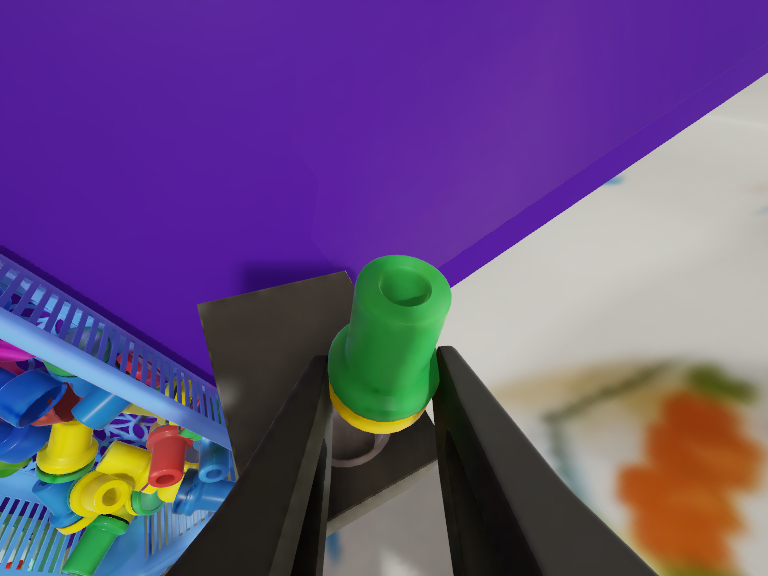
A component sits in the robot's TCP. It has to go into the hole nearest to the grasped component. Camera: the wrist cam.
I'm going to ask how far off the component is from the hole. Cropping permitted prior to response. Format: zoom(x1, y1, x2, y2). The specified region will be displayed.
zoom(130, 230, 470, 570)
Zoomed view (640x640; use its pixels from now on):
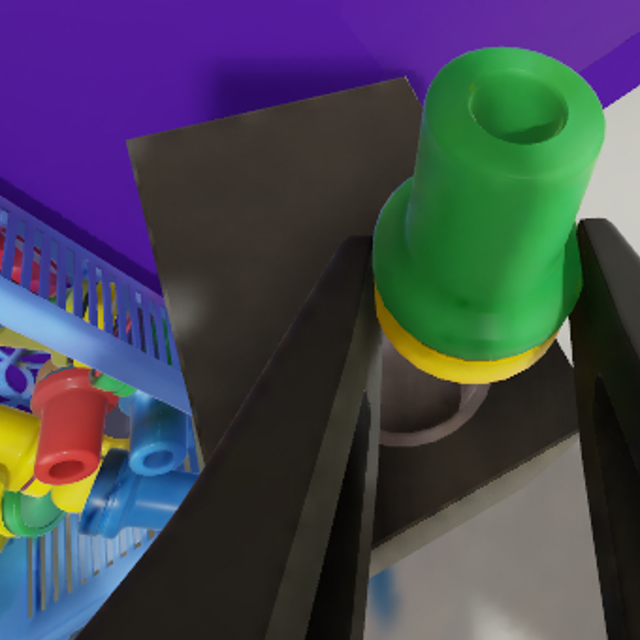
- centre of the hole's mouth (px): (404, 344)
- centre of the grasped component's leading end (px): (469, 287)
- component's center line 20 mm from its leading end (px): (496, 186)
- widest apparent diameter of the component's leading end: 193 px
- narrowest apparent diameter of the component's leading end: 175 px
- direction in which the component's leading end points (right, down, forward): [-0.14, 0.68, 0.72]
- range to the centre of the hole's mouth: 9.9 cm
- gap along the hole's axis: 21.8 mm
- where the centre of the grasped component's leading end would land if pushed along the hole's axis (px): (439, 357)
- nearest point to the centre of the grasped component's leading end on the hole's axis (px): (427, 272)
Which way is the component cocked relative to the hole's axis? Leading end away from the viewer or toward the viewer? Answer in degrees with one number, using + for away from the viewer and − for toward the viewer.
-0.4
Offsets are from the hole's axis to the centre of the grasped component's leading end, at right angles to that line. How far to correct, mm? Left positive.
5.2 mm
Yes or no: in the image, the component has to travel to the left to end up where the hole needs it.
Yes
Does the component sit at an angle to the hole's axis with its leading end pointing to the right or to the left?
right
